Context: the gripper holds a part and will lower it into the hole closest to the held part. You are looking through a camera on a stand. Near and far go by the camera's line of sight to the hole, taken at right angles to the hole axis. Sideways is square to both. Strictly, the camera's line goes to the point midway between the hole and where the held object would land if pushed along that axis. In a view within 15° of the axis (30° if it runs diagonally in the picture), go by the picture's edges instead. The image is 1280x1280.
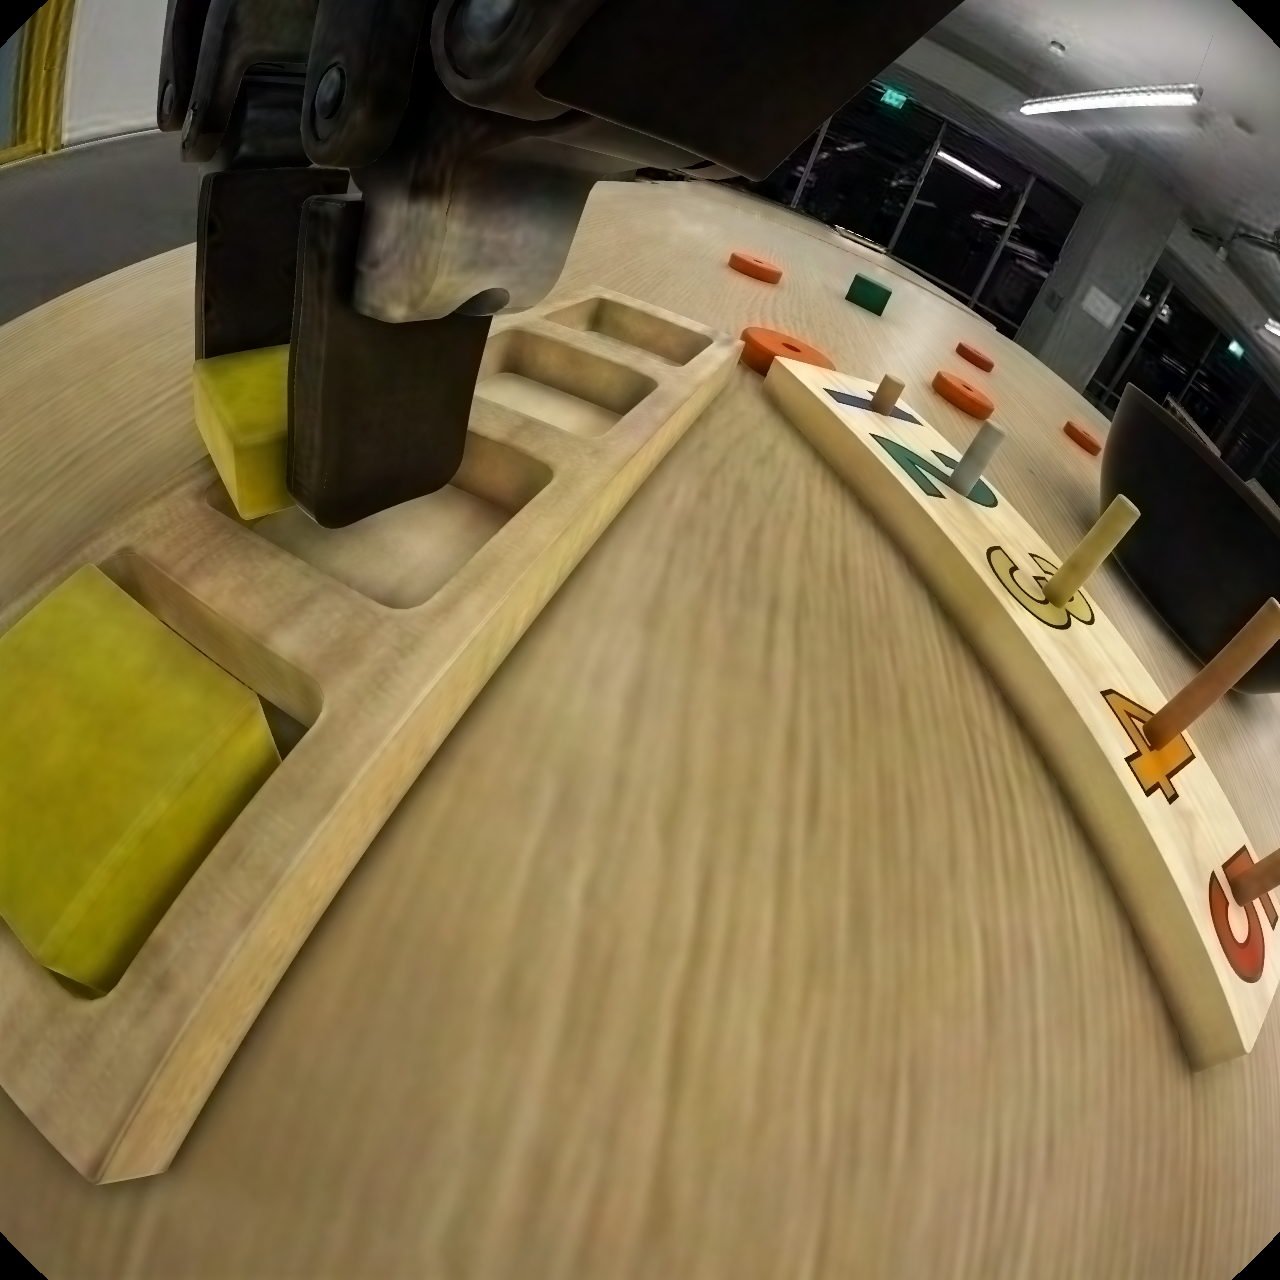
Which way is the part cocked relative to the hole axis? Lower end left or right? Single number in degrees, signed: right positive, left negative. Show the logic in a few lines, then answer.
Lower end at [316, 442]
10 mm back along its center line: [318, 378]
If it were straight, that would be at [315, 380]
The difference has a component of 2.9 px right
At about 7.07 px/mm, that's 2.9 / 7.07 = 0.4 mm
Its top leans asin(0.4 / 10) = 2° that way, so its lower end points left
Answer: -2
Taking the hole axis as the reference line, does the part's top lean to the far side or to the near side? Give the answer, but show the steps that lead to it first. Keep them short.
If it were straight, the part would be seen about 60° from end-on
It's seen about 63° from end-on
Its top leans 63 - 60 = 3° to the far side, so its lower end points to the near side
Answer: Far side
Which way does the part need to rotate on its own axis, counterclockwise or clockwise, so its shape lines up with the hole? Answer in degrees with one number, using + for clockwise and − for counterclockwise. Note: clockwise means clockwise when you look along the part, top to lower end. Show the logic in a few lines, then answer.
Across its lower end, its midline runs from [214, 468] to [409, 424]
Matched to the hole, that would run from [234, 486] to [384, 410]
So it's rolled about 24° clockwise
Answer: -24
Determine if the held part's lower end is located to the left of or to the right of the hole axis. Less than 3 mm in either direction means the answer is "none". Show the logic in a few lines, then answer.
Lower end at [316, 442], hole at [381, 476]
Gap along the axis ≈ 1.9 mm
Pushed straight in, it lands at [317, 454]
Its miss has a component of 64.4 px left
Scale that way ≈ 6.79 px/mm
Offset = 64.4 / 6.79 = 9.5 mm
Answer: Left
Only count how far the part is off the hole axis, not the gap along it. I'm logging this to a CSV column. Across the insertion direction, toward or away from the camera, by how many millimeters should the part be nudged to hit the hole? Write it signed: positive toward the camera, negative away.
7.1
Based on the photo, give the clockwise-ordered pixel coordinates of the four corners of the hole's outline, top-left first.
[191, 494], [369, 391], [564, 470], [409, 619]
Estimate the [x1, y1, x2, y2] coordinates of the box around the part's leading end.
[194, 389, 460, 526]
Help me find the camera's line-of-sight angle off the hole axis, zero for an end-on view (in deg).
56°
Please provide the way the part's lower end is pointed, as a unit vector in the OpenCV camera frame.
[-0.29, 0.71, 0.65]
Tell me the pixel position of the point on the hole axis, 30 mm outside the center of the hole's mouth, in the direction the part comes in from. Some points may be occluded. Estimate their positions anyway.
[396, 265]
